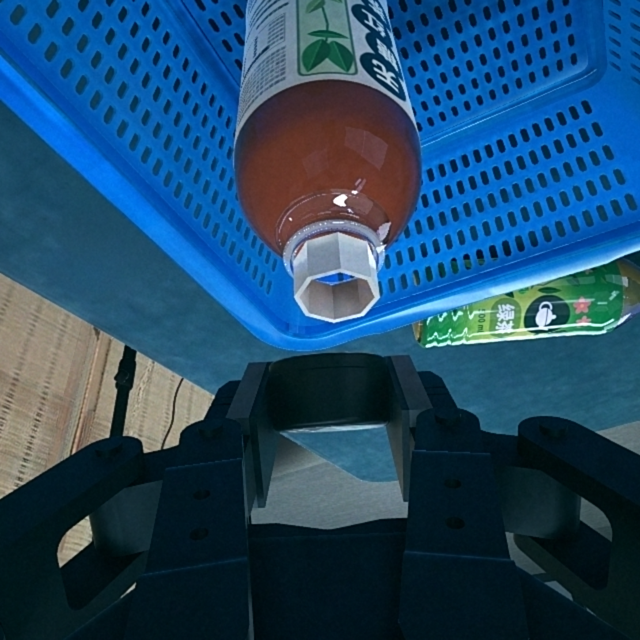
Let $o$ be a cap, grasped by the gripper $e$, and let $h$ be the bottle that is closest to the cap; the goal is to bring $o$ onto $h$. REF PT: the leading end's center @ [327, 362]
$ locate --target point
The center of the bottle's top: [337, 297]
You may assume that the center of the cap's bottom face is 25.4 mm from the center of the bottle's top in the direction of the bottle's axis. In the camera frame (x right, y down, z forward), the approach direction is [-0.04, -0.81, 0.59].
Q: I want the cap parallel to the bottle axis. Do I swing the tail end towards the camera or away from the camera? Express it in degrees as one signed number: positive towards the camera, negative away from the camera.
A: +22

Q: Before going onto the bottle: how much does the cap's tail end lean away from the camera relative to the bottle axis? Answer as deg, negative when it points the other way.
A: +22

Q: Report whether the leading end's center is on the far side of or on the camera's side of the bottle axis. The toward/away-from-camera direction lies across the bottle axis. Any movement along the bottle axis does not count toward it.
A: Camera's side

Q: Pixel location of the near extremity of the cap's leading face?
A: [326, 352]

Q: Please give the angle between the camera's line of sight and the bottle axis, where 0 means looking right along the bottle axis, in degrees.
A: 52°

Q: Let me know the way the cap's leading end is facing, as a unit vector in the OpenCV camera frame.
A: [-0.05, -0.97, 0.24]

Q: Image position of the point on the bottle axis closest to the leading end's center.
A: [342, 371]

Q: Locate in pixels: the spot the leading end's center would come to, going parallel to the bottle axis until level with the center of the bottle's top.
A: [323, 287]

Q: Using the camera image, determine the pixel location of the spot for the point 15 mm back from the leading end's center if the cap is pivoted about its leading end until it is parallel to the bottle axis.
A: [330, 414]
